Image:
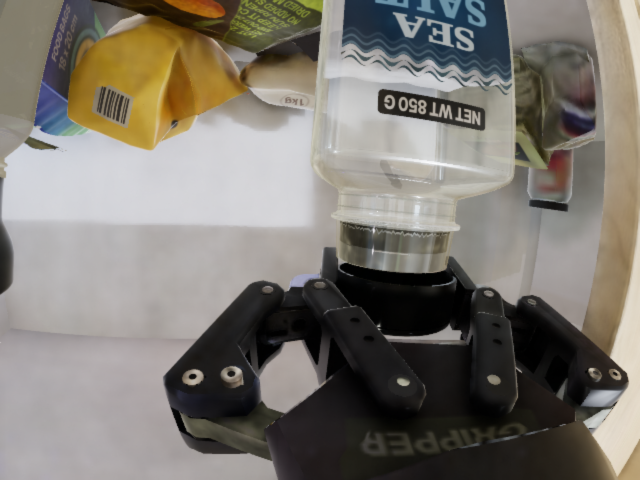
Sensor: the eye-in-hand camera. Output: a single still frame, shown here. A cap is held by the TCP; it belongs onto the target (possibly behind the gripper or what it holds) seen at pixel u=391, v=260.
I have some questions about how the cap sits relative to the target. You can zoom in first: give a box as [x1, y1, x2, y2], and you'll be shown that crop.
[240, 170, 440, 370]
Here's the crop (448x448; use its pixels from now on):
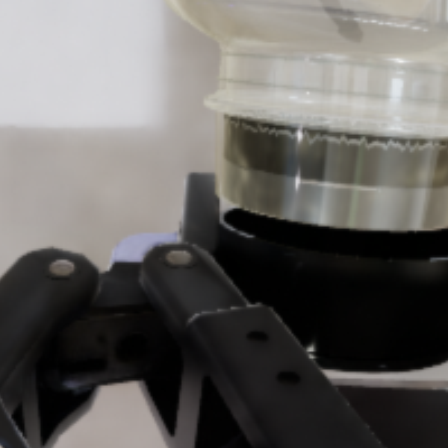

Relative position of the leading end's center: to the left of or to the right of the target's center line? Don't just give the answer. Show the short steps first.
Leading end at [351, 226], target at [339, 202]
Gap along the axis ≈ 5.2 mm
Pushed straight on, it lands at [354, 201]
Its miss has a component of 14.4 px to the right
Scale that way ≈ 5.06 px/mm
Offset = 14.4 / 5.06 = 2.8 mm
=> right

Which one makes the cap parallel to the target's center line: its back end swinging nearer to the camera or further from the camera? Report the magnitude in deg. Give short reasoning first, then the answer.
Leading end at [351, 226]
20 mm back along its center line: [339, 321]
If it were straight, that would be at [338, 321]
The difference has a component of 0.5 px nearer to the camera
At about 1.59 px/mm, that's 0.5 / 1.59 = 0.3 mm
Its back end leans asin(0.3 / 20) = 1° that way, so its leading end points further from the camera
=> 1° further

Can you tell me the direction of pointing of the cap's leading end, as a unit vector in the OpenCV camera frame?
[0.07, -0.99, -0.12]
